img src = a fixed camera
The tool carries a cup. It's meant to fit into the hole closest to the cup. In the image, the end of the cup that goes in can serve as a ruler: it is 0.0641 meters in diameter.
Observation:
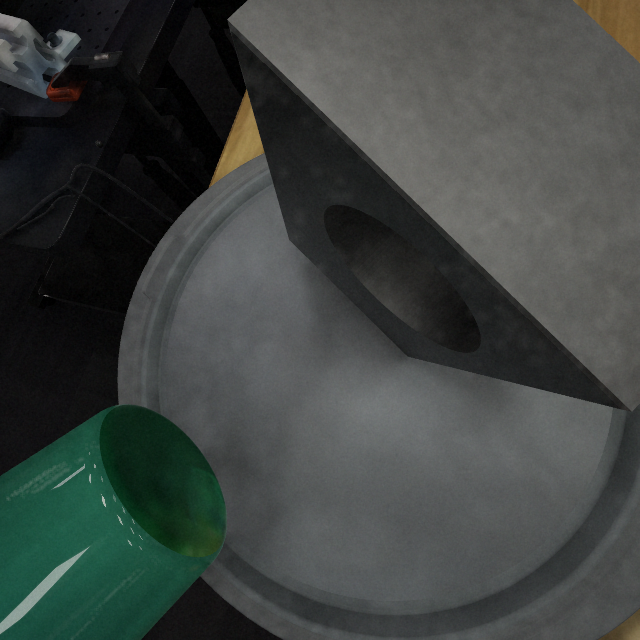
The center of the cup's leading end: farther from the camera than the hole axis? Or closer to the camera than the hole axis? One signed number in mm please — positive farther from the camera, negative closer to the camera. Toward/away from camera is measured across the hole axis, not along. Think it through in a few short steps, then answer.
Leading end at [175, 469], hole at [392, 283]
Gap along the axis ≈ 94.1 mm
Pushed straight in, it lands at [375, 267]
Its miss has a component of 0.6 px farther from the camera
Scale that way ≈ 0.87 px/mm
Offset = 0.6 / 0.87 = 0.7 mm
So: +0.7
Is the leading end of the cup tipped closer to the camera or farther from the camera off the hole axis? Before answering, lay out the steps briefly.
If it were straight, the cup would be seen about 122° from end-on
It's seen about 116° from end-on
Its tail end leans 122 - 116 = 6° closer to the camera, so its leading end points farther from the camera
So: farther
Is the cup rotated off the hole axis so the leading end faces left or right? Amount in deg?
6° right
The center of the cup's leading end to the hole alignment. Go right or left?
right
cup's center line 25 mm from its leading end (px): [109, 523]
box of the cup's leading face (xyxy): [103, 402, 230, 554]
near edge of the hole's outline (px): [426, 257]
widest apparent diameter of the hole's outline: 206 px
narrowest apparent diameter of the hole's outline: 64 px
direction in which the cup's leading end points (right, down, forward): [0.77, -0.62, 0.14]
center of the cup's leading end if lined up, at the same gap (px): [191, 488]
